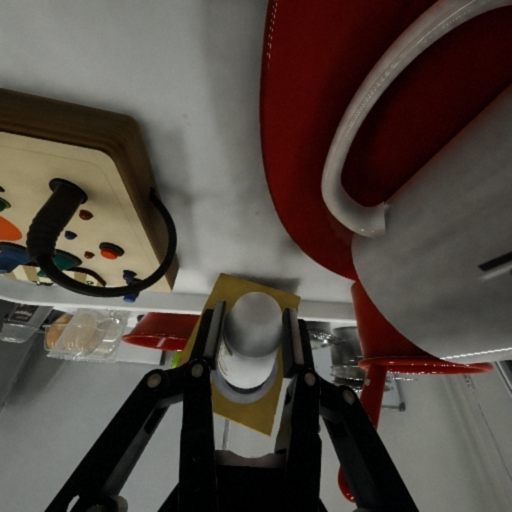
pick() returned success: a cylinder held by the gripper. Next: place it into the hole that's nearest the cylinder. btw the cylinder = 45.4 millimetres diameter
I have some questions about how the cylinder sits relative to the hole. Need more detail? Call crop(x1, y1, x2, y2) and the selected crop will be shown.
crop(200, 300, 340, 440)
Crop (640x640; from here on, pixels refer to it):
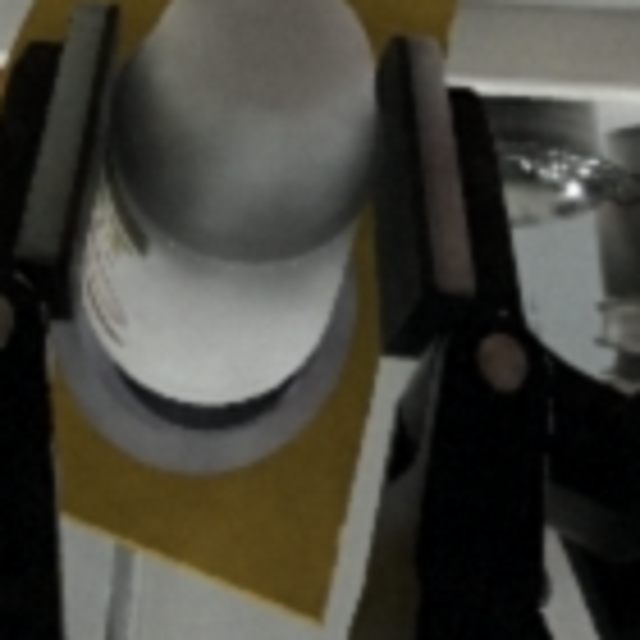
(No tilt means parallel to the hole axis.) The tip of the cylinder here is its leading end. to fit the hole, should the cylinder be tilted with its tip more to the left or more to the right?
right
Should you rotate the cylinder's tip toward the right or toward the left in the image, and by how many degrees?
Toward the right, 8°
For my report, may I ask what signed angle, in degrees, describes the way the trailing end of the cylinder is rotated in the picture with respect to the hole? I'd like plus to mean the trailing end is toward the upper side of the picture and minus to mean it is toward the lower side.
+15°
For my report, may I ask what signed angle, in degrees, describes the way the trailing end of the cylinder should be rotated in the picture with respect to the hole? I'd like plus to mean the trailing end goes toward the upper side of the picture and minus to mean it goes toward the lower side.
-15°
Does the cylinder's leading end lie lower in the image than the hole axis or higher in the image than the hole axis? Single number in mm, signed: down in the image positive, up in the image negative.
-3.4
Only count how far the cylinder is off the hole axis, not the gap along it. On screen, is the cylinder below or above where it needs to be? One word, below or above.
above
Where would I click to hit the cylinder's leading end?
(210, 258)
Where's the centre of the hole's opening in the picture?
(203, 284)
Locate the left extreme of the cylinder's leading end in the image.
(81, 251)
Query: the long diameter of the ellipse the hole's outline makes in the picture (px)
286
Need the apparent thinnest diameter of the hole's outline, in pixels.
252
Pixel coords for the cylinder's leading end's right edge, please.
(335, 265)
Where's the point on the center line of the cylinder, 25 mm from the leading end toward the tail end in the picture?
(227, 194)
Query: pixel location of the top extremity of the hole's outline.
(207, 152)
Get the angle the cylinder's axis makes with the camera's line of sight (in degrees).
22
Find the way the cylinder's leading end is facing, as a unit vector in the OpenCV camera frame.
[-0.14, 0.74, 0.66]
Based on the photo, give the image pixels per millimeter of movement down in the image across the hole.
6.1
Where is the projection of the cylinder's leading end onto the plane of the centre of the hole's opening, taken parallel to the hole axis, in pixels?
(211, 264)
